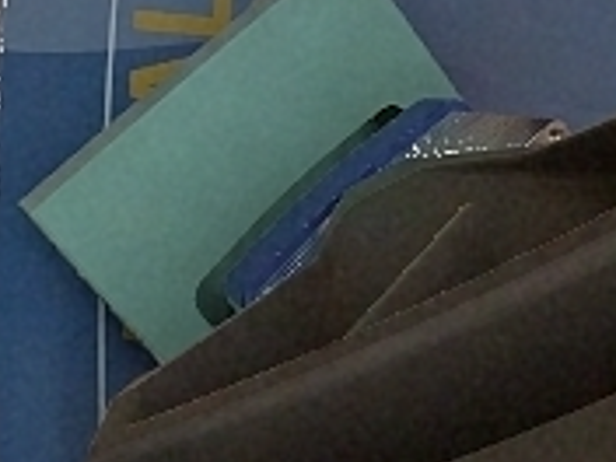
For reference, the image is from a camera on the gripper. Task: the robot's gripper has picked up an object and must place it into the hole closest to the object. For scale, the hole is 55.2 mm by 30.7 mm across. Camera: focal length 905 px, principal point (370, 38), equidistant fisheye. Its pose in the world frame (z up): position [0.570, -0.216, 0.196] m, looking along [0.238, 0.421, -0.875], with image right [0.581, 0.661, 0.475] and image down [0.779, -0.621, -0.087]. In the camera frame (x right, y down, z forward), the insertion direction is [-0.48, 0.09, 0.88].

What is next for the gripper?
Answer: Swing the object's tail end 4° toward the top of the picture, pivoting on its leading end. Move the object 3.5 mm toward the bottom of the picture. Then push it straight in.
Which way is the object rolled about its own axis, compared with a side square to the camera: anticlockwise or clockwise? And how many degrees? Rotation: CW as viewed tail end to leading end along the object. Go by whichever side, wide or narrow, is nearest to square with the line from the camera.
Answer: clockwise, 29°
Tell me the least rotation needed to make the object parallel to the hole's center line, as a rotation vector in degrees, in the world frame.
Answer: [-3, -2, 0]
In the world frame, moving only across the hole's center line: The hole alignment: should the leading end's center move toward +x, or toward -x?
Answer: +x
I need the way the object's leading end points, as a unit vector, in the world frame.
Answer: [-0.03, 0.06, -1.00]
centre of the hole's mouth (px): (340, 247)
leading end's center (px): (361, 233)
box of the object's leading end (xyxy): [207, 84, 495, 382]
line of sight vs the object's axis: 28°
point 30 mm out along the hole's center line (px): (425, 269)
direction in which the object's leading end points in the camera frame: [-0.45, 0.02, 0.89]
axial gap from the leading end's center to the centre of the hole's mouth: 8.9 mm
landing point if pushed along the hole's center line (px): (339, 228)
